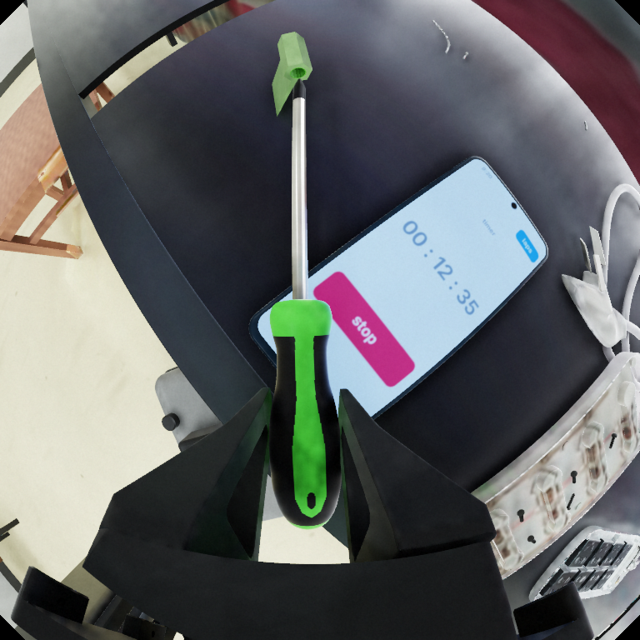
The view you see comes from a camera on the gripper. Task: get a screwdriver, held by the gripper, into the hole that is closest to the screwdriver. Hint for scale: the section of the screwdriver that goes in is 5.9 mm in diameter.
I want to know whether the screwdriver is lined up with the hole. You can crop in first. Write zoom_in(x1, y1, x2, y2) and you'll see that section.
zoom_in(260, 40, 360, 140)
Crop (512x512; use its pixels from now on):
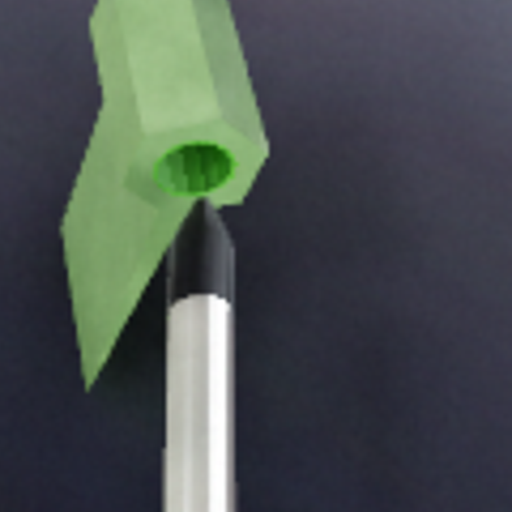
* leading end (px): (202, 201)
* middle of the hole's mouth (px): (194, 169)
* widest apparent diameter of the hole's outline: 76 px
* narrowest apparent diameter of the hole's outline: 50 px
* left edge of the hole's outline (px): (157, 176)
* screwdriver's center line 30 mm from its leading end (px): (199, 430)
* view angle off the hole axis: 42.6°
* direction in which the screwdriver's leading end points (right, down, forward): [-0.02, -1.00, 0.01]
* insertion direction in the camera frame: [-0.17, -0.99, 0.00]
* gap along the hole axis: 0.0075 m
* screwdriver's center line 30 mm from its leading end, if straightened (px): (252, 427)
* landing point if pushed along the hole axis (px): (191, 153)

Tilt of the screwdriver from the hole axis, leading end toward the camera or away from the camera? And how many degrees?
away, 1.2°

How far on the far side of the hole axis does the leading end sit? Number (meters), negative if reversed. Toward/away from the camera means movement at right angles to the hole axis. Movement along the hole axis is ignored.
-0.0023

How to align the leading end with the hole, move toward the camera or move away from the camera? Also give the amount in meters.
away, 0.0023 m
